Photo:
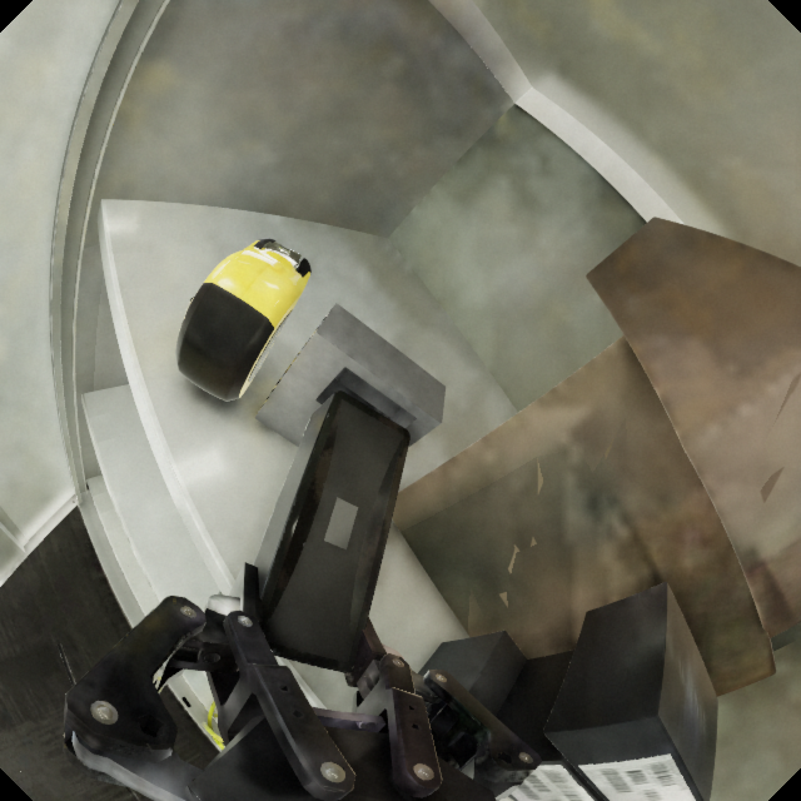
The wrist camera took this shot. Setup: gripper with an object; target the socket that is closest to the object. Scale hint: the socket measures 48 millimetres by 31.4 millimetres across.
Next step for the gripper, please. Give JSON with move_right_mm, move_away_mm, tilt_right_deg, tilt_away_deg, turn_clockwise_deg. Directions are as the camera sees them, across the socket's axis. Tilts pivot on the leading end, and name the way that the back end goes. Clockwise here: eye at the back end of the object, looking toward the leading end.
{"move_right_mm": 0.0, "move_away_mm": -3.7, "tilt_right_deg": -1, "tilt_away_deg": -12, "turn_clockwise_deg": 0}
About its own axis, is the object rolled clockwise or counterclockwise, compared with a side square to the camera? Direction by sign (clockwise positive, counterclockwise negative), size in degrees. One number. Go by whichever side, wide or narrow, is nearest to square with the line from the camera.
21
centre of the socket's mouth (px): (365, 409)
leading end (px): (361, 421)
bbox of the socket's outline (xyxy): [315, 366, 417, 446]
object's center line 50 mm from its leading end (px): (334, 505)
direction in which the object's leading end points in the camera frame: [0.20, -0.76, 0.61]
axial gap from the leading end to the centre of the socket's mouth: 5.9 mm
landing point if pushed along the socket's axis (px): (363, 413)
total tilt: 12 degrees
